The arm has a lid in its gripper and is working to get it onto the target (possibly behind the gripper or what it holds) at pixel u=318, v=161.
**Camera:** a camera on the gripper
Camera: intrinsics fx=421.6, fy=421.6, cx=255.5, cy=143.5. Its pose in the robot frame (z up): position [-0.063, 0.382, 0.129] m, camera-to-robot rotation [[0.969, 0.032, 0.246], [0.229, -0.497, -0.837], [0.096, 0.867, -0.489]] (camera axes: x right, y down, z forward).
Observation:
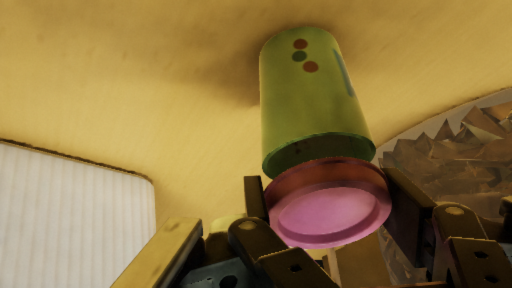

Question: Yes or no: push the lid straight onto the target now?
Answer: No. Swing the lid's back end 2.3° left and 12.3° farther from the camera, pivoting on its leading end. Shift the lid 0.6 mm right and 3.1 mm closer to the camera. Then slide it straight on.

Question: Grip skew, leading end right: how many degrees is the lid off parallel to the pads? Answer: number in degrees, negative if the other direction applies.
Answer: -0.6

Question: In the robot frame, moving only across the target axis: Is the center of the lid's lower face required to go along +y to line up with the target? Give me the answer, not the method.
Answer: Yes

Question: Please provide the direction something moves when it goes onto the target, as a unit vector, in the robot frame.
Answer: [0.00, 0.00, -1.00]

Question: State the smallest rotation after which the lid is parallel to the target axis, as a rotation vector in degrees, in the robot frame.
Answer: [12, 3, 0]

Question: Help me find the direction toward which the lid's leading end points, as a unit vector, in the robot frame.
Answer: [0.05, -0.21, -0.98]
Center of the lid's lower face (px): [323, 197]
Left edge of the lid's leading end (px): [261, 210]
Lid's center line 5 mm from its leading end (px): [326, 208]
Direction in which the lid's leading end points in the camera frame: [-0.09, -0.74, 0.67]
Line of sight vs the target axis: 64.4°
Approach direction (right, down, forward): [-0.10, -0.87, 0.49]
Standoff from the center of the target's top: 13.9 mm
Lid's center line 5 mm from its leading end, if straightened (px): [326, 210]
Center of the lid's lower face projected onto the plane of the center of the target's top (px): [317, 165]
